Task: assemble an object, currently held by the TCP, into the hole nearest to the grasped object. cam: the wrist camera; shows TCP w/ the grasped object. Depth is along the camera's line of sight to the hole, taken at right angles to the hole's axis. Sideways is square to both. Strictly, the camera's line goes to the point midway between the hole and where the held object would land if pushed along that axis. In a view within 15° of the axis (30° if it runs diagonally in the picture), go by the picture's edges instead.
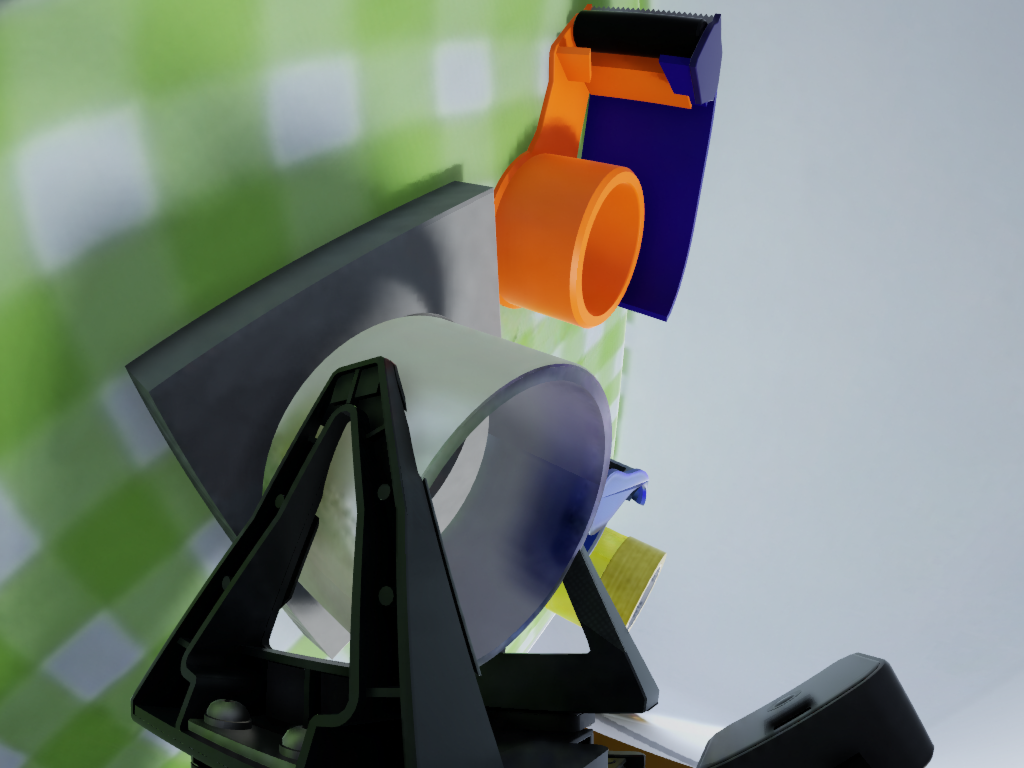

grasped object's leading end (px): (397, 464)
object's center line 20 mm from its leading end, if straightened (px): (453, 496)
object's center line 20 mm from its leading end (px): (447, 495)

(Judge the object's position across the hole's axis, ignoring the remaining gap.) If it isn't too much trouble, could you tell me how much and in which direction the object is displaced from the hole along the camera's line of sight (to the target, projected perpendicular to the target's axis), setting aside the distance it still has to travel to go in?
28.8 mm toward the camera
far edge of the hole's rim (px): (452, 468)

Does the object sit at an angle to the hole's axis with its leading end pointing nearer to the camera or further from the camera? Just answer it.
further
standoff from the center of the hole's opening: 24.0 mm
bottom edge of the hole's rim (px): (340, 546)
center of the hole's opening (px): (400, 436)
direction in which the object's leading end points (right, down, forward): [-0.77, -0.30, 0.57]
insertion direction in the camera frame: [-0.83, -0.34, 0.45]
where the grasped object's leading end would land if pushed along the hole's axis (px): (341, 431)
